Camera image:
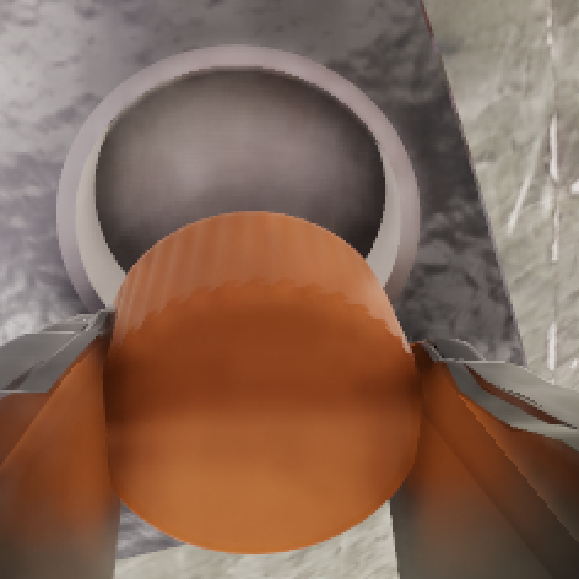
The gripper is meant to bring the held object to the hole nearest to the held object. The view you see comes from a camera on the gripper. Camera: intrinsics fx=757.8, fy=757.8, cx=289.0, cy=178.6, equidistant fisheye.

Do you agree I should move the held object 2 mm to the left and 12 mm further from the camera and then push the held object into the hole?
Not yet. That move goes the wrong way. Swing the held object's rear end 3° to the left, pivoting on its leading end. Shift the held object 2 mm to the left and 12 mm nearer to the camera. Then slide it straight in.
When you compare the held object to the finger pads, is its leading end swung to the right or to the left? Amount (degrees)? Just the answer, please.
left, 1°
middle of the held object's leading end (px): [250, 347]
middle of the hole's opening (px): [237, 230]
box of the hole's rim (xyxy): [76, 66, 401, 370]
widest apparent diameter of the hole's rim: 325 px
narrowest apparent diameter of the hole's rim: 303 px
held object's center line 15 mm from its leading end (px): [260, 437]
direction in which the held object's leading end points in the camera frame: [-0.10, -0.29, 0.95]
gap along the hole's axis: 2 mm
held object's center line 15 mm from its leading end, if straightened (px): [250, 440]
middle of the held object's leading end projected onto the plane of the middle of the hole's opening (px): [251, 337]
